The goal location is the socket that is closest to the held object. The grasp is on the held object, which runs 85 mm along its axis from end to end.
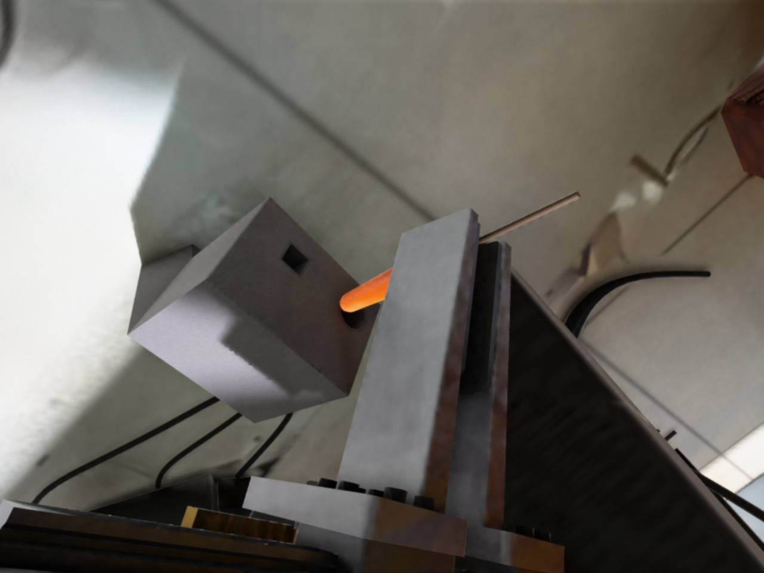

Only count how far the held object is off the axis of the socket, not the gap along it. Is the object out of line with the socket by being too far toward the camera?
Yes
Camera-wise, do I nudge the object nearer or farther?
farther
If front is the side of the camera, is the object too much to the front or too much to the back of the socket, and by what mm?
Too much to the front, 4 mm.
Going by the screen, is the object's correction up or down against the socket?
The correction is down on the screen.
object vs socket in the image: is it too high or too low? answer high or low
high
